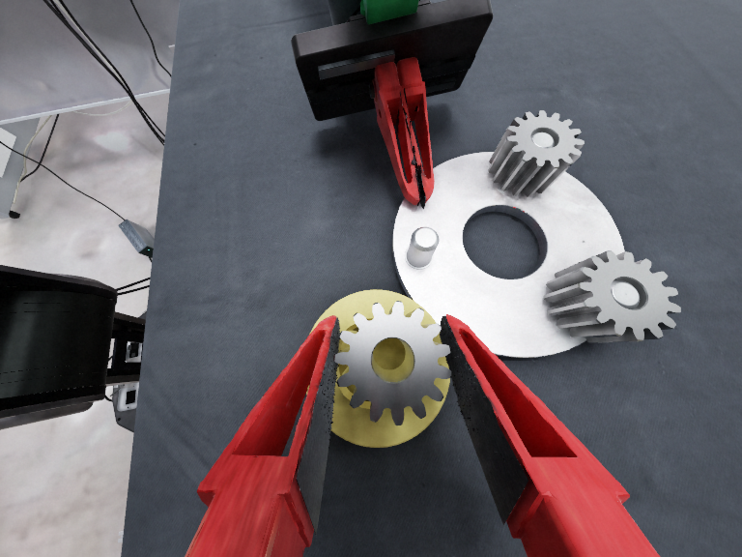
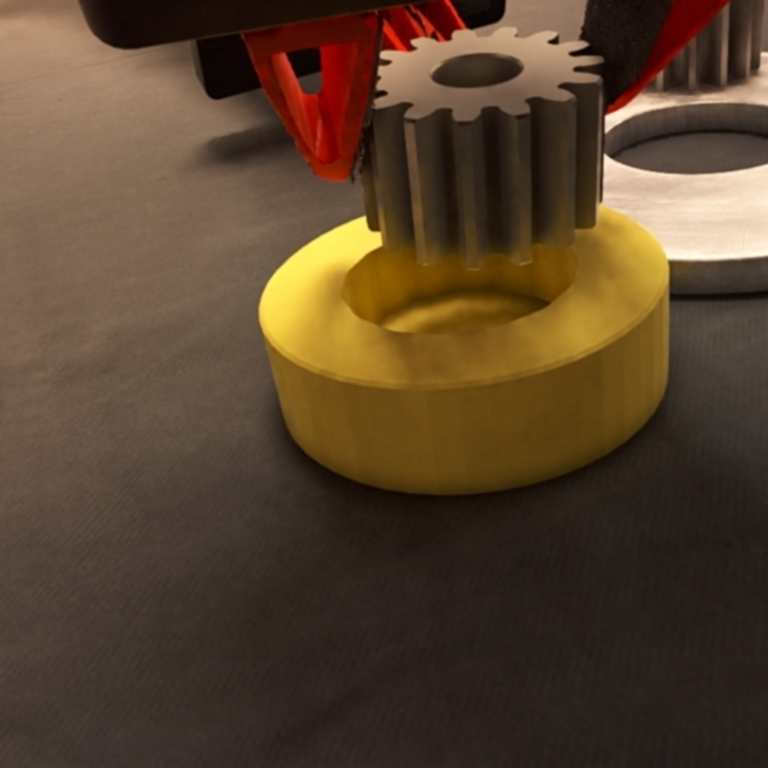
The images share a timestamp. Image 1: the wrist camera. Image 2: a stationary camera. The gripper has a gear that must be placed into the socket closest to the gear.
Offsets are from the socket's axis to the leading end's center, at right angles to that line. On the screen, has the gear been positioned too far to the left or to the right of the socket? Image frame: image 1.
It has been positioned too far to the right.
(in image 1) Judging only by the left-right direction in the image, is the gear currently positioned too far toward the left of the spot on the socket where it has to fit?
No
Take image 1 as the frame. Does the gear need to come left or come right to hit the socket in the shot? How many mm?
Left, 6.7 mm
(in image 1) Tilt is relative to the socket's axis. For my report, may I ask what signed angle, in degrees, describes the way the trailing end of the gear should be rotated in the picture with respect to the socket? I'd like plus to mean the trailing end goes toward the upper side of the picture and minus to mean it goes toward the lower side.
+5°
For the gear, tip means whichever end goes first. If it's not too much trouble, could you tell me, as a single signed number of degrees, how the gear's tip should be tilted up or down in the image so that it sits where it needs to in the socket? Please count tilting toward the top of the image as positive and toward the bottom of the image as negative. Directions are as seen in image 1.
-5°
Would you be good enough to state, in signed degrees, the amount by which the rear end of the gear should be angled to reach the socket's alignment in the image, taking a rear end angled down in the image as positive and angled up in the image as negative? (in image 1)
-5°
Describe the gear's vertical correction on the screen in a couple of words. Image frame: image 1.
Move it down
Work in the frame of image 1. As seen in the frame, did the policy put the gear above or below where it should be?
Above
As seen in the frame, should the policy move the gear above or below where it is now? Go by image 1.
Below
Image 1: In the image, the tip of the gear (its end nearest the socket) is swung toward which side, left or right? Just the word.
left
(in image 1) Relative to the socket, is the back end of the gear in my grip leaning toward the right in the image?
Yes
